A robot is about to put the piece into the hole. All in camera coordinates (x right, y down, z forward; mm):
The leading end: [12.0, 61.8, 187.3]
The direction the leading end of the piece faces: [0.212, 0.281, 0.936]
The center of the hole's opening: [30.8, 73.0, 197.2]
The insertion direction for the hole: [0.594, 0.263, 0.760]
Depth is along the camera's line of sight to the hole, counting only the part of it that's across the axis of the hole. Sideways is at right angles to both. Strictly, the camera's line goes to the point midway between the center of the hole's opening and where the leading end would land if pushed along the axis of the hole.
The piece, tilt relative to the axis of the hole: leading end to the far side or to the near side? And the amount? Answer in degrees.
Far side, 24°
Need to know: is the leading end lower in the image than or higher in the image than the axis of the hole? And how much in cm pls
Higher, 0.74 cm
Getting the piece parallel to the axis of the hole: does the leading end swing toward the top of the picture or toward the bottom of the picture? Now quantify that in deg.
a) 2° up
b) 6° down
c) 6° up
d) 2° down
d
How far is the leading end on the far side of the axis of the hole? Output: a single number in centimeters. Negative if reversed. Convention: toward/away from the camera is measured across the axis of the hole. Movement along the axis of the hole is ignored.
0.73
